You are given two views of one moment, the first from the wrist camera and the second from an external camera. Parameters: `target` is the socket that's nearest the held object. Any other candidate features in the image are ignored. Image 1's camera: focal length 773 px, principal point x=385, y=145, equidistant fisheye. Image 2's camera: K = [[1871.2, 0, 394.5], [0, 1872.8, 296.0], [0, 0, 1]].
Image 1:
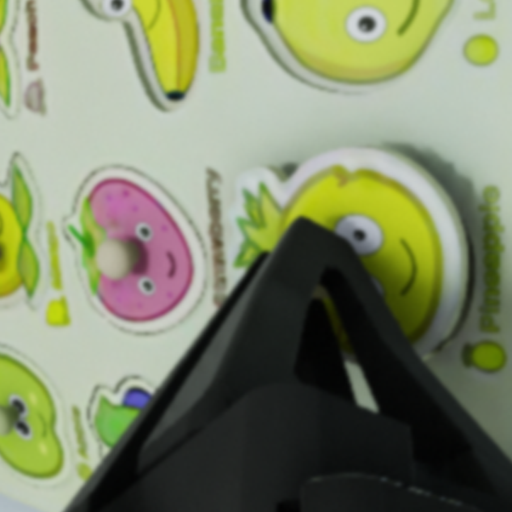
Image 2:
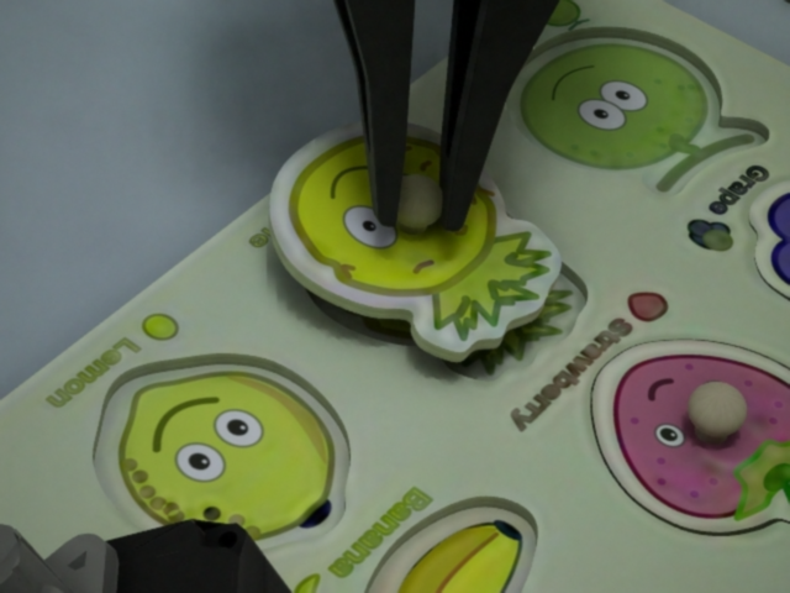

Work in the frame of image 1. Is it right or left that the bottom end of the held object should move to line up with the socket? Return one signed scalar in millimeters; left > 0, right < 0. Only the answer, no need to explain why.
4
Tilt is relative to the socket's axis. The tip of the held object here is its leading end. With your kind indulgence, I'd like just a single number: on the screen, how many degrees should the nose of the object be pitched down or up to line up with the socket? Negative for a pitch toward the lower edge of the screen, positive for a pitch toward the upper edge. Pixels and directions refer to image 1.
+2°
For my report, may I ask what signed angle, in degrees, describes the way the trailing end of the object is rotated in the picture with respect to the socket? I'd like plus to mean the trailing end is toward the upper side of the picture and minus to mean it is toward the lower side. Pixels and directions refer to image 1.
+2°
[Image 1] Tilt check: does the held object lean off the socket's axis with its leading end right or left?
right
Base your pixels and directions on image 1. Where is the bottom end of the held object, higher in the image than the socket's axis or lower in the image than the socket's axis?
higher
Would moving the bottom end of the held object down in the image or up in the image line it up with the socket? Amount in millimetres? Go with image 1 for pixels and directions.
7 mm down
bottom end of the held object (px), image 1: x=341, y=256
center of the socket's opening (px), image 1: x=349, y=266
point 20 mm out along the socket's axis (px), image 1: x=314, y=289
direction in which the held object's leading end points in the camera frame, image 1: [0.49, -0.10, 0.87]
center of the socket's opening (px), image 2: x=441, y=272
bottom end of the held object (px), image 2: x=412, y=239
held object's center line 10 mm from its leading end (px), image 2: x=419, y=211
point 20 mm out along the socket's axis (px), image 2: x=446, y=209
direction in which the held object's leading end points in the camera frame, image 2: [-0.13, 0.58, 0.80]
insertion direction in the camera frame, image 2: [-0.04, 0.67, 0.74]
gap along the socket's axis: 13 mm
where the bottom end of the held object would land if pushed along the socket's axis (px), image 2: x=409, y=279
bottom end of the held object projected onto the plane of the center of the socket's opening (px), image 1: x=361, y=242
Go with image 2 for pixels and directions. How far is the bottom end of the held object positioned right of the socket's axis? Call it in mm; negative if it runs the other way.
-7
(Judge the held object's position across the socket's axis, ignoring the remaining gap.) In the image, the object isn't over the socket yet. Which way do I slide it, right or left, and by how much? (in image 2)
Right, 7 mm
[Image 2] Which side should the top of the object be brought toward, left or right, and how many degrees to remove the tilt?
Left, 6°
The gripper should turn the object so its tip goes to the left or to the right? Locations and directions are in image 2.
So the tip goes to the right.
